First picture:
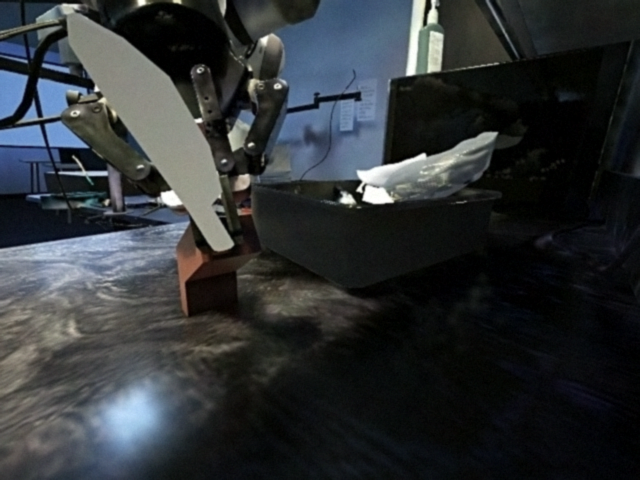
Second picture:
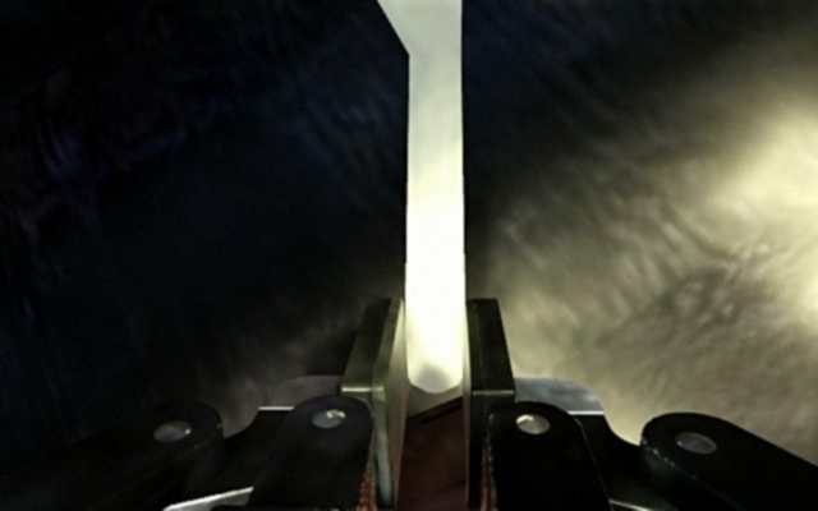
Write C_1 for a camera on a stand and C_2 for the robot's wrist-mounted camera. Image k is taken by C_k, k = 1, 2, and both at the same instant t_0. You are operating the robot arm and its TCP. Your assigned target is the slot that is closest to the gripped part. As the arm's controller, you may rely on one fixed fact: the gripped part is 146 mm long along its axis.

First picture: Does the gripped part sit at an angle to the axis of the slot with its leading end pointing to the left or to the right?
Right

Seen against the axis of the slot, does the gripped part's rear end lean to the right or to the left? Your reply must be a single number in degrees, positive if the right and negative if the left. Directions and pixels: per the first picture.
-23

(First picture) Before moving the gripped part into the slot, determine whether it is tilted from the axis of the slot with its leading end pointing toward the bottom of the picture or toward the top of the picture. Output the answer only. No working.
Up

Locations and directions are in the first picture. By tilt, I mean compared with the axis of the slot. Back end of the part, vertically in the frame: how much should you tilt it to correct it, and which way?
6°, up

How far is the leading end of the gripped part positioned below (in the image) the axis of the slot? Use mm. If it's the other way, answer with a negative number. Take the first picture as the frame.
0.0
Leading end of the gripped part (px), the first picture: (224, 249)
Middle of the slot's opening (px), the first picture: (222, 252)
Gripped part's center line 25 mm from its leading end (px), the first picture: (218, 237)
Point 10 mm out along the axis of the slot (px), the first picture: (227, 247)
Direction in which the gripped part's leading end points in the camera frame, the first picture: [-0.18, 0.27, 0.94]
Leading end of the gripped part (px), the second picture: (436, 391)
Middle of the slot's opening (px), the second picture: (445, 412)
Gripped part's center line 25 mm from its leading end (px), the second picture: (433, 282)
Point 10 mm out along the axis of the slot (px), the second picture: (426, 375)
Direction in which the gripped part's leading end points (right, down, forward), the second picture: [0.04, 0.94, 0.33]
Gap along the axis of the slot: 5.8 mm
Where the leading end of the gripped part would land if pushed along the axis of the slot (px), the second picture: (447, 412)
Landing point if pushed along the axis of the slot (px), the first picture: (221, 251)

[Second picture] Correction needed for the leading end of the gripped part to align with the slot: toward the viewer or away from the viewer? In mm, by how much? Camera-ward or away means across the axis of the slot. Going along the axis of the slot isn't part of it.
Away, 0.3 mm
